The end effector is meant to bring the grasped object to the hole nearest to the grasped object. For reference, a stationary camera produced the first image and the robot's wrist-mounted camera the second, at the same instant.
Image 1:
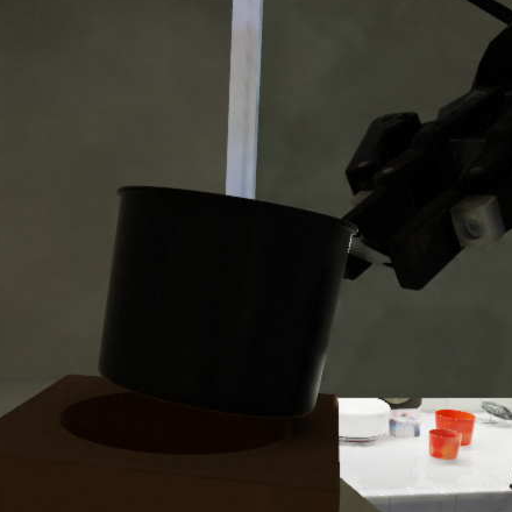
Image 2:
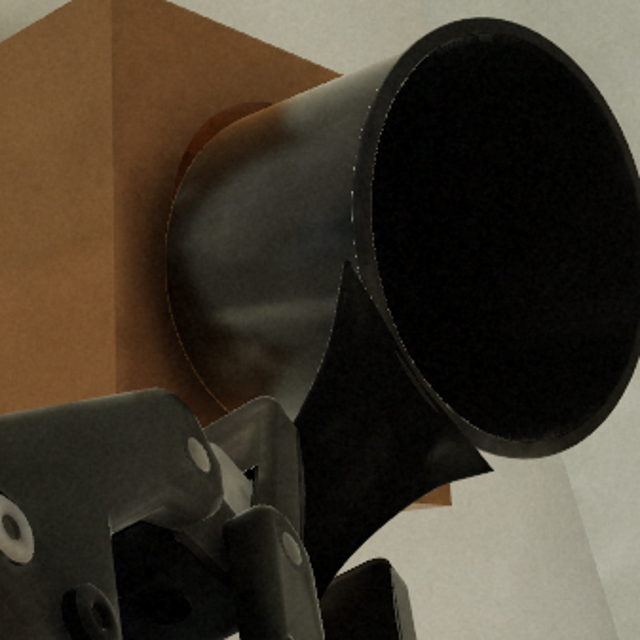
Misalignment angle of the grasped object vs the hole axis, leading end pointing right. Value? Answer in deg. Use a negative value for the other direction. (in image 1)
-8

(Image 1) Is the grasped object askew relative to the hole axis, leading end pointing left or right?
Left

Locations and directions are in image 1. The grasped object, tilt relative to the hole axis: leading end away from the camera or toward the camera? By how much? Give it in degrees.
Toward, 5°

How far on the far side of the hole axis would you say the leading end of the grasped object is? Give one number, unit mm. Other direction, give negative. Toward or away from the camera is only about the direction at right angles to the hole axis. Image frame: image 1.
5

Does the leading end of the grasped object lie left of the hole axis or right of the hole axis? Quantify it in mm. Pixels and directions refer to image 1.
Right, 9 mm
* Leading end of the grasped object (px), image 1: x=203, y=393
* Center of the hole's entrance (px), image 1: x=174, y=418
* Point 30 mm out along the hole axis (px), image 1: x=177, y=325
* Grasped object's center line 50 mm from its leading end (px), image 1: x=230, y=241
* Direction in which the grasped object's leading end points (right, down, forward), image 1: [-0.17, 0.98, 0.04]
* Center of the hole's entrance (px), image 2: x=293, y=262
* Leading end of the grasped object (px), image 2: x=294, y=277
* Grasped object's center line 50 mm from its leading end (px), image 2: x=474, y=244
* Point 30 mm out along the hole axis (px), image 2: x=401, y=229
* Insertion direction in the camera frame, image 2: [-0.68, 0.19, 0.70]
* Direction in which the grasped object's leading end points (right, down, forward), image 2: [-0.59, 0.09, 0.80]
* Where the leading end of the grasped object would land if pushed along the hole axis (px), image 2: x=269, y=284
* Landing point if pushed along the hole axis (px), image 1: x=202, y=415

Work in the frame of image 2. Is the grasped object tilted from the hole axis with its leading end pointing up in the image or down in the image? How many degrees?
Up, 4°

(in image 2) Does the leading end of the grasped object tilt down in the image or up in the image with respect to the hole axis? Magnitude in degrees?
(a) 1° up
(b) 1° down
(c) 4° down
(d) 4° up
d

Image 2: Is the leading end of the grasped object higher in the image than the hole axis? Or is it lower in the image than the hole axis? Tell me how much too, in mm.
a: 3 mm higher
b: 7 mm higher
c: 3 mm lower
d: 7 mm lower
c

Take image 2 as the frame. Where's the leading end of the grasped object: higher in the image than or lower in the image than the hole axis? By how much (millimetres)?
Lower, 3 mm

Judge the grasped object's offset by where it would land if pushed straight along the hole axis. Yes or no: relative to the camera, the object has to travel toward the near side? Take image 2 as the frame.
No

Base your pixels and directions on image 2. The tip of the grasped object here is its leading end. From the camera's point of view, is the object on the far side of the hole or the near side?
The near side
